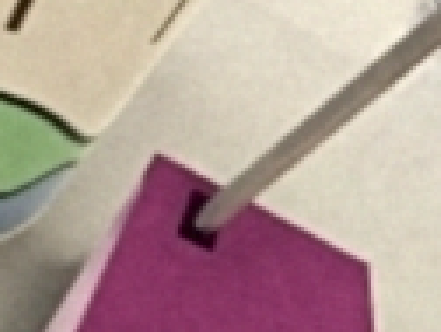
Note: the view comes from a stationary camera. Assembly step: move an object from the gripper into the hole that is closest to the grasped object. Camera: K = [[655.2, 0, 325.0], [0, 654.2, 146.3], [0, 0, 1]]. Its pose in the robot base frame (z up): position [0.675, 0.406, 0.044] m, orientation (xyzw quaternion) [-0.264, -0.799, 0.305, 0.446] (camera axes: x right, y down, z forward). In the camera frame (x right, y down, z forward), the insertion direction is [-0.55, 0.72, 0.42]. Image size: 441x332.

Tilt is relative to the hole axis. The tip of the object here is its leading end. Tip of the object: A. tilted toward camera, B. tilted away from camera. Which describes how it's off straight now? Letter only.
A
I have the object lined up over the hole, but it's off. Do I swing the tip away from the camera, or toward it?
Away from the camera.
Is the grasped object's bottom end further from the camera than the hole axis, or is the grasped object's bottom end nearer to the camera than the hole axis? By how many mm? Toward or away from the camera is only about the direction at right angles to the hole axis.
Nearer, 3.0 mm
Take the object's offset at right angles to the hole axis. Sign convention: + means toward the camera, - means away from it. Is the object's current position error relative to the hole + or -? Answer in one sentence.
The error is +.
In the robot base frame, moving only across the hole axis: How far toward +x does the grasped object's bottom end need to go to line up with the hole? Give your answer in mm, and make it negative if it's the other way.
-2.7
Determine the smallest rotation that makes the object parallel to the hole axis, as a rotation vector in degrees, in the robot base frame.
[11, 9, 0]
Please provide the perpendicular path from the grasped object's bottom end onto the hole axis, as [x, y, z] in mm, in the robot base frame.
[-2.7, -1.3, 0.0]
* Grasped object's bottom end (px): (200, 224)
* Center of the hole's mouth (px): (202, 218)
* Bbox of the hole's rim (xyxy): [176, 187, 224, 253]
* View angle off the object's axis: 59°
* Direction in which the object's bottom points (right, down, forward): [-0.74, 0.60, 0.32]
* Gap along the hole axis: 1.3 mm
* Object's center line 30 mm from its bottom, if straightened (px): (342, 21)
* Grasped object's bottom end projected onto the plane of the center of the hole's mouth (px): (195, 231)
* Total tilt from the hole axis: 14°
